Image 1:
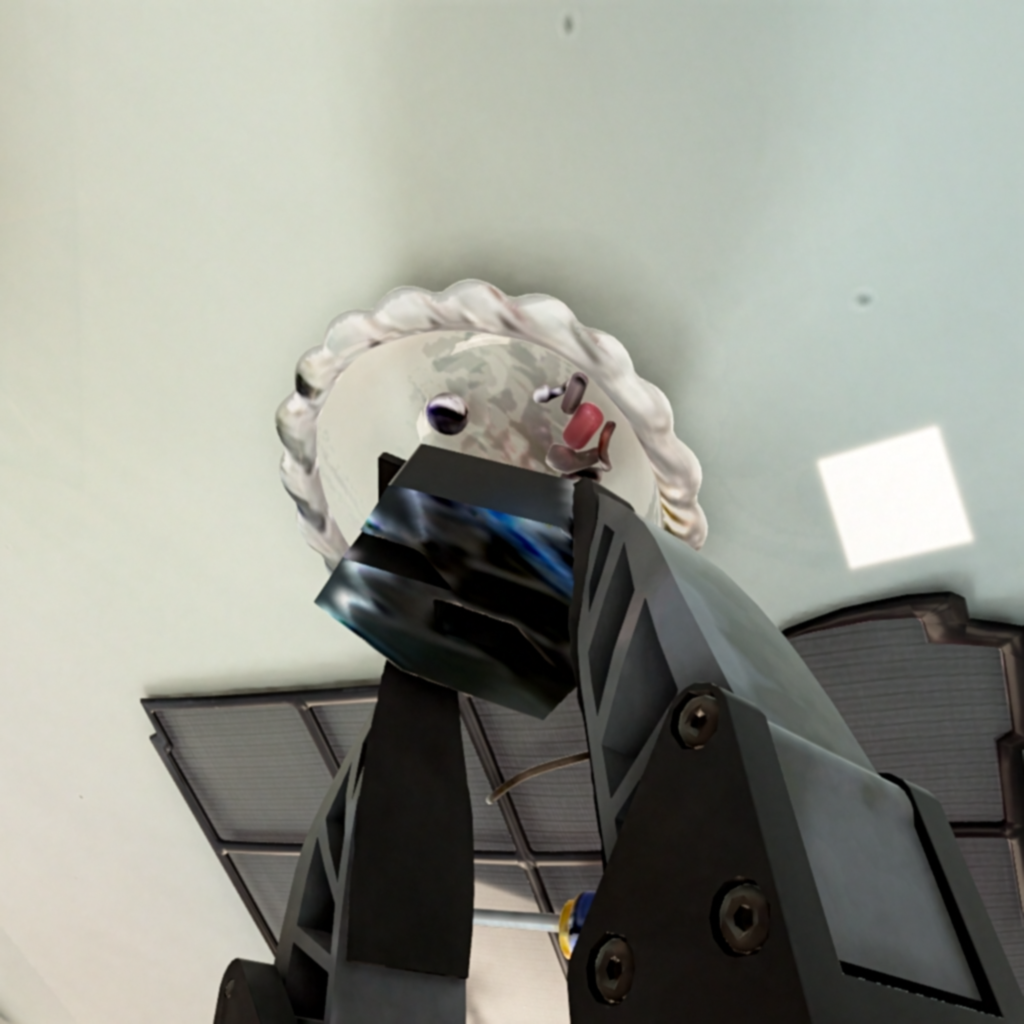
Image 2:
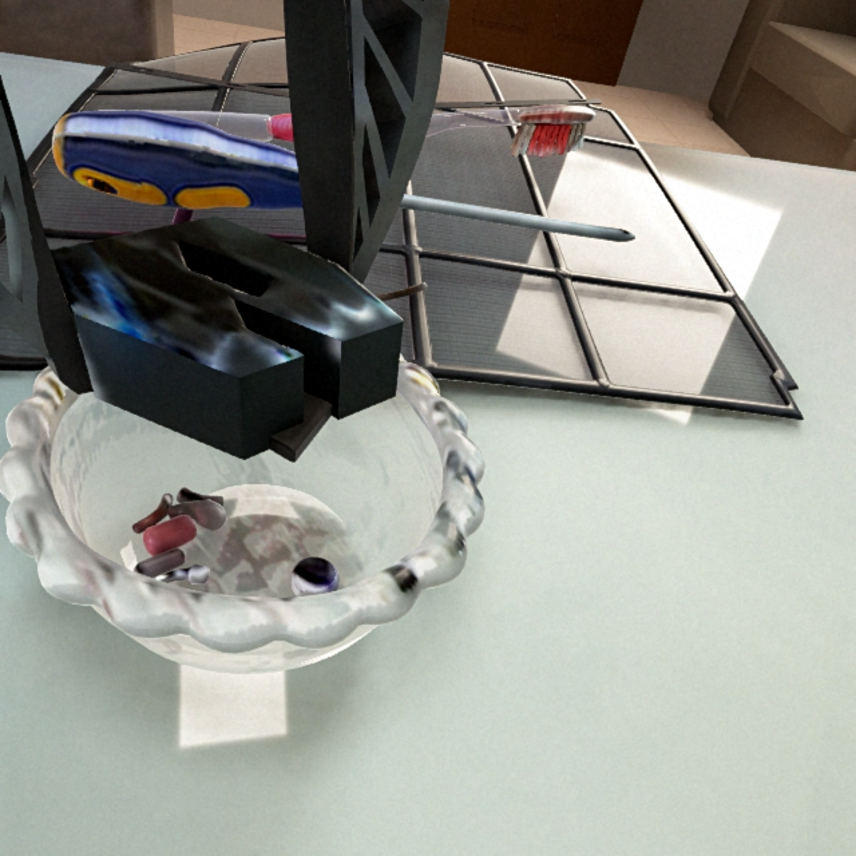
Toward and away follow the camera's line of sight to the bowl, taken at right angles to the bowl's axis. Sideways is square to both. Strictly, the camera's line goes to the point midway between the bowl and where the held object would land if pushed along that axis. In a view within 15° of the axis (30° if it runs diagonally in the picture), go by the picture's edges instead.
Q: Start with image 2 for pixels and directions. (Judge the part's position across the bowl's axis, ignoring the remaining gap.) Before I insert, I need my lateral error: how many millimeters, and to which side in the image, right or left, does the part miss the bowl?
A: 6.0 mm, left
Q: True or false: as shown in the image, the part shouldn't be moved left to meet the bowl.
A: True
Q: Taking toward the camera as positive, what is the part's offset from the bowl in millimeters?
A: -5.2 mm
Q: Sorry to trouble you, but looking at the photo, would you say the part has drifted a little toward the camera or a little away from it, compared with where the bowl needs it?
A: away
